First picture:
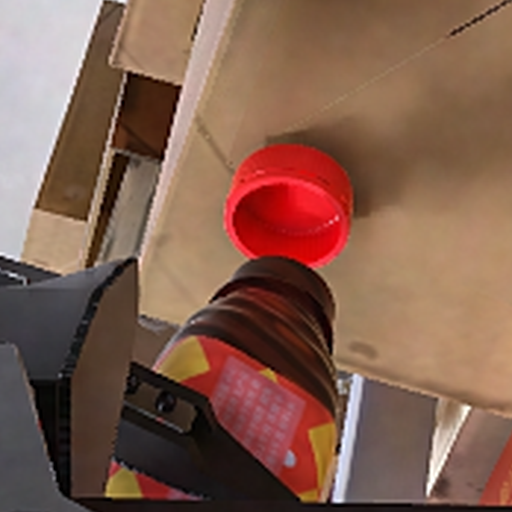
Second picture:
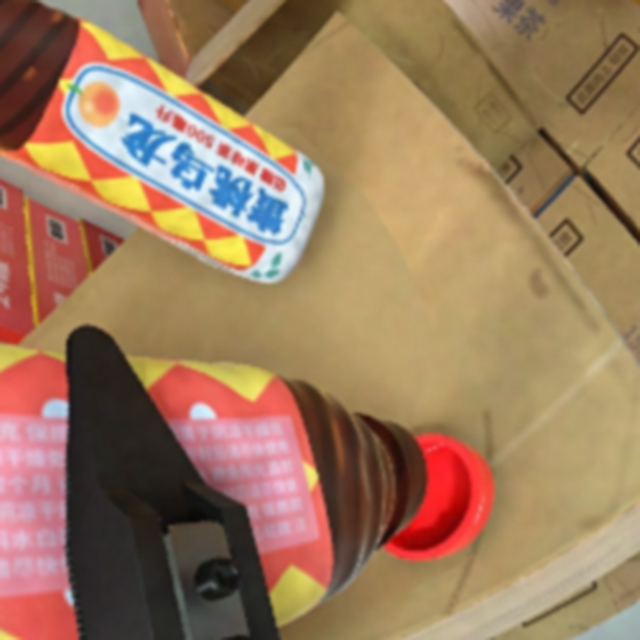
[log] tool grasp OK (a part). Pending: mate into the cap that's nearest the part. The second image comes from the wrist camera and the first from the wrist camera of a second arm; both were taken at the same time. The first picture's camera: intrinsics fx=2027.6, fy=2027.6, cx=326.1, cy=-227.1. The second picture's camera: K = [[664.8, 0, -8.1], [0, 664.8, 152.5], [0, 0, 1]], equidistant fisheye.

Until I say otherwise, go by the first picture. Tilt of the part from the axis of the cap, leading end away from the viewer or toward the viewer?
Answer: Away
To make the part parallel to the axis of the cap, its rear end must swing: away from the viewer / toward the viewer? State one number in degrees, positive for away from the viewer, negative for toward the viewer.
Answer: 9.1
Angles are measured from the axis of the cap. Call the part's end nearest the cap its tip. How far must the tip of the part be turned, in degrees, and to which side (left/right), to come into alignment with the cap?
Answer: 8.0 degrees, left
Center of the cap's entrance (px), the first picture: (286, 225)
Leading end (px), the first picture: (280, 303)
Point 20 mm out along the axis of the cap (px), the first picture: (278, 270)
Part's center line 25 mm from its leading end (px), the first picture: (260, 353)
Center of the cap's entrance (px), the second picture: (421, 496)
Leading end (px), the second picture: (374, 479)
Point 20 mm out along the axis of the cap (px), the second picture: (393, 492)
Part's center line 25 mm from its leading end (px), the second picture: (322, 491)
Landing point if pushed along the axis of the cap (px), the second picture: (421, 487)
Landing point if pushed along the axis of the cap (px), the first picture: (293, 230)
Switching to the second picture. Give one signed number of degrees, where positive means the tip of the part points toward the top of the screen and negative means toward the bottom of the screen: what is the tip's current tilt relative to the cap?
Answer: 12.1
